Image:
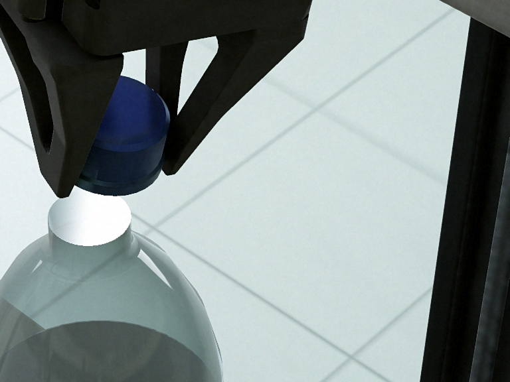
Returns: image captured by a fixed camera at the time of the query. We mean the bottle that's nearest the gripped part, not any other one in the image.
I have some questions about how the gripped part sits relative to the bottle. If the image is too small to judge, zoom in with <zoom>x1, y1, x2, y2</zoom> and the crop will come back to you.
<zoom>20, 70, 240, 290</zoom>
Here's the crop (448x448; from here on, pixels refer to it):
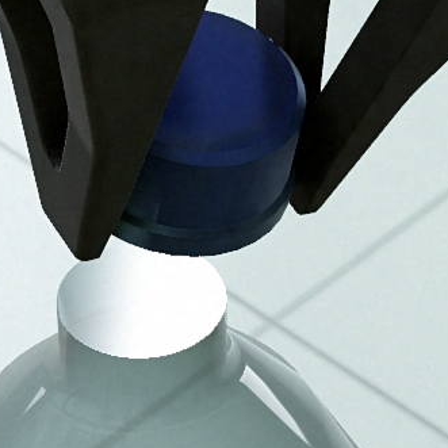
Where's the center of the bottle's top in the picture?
[141, 299]
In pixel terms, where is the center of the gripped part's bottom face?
[176, 171]
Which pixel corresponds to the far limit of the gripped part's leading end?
[175, 90]
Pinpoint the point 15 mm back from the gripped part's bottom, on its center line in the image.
[192, 102]
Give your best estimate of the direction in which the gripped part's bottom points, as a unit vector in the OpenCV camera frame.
[-0.21, 0.68, 0.70]
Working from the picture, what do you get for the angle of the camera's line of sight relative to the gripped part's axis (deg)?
45
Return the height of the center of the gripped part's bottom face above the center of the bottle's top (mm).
16.6
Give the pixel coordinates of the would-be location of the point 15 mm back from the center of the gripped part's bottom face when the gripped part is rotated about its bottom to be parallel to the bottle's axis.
[174, 96]
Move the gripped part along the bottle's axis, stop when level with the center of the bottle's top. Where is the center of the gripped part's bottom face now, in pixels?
[178, 251]
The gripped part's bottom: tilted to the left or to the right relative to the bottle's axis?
left
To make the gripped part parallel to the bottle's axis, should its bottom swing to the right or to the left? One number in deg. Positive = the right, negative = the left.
10
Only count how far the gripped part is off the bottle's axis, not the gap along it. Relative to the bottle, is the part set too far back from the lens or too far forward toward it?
Too far back from the lens, 10.5 mm.
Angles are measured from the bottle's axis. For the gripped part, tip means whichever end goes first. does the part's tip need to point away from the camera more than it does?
no
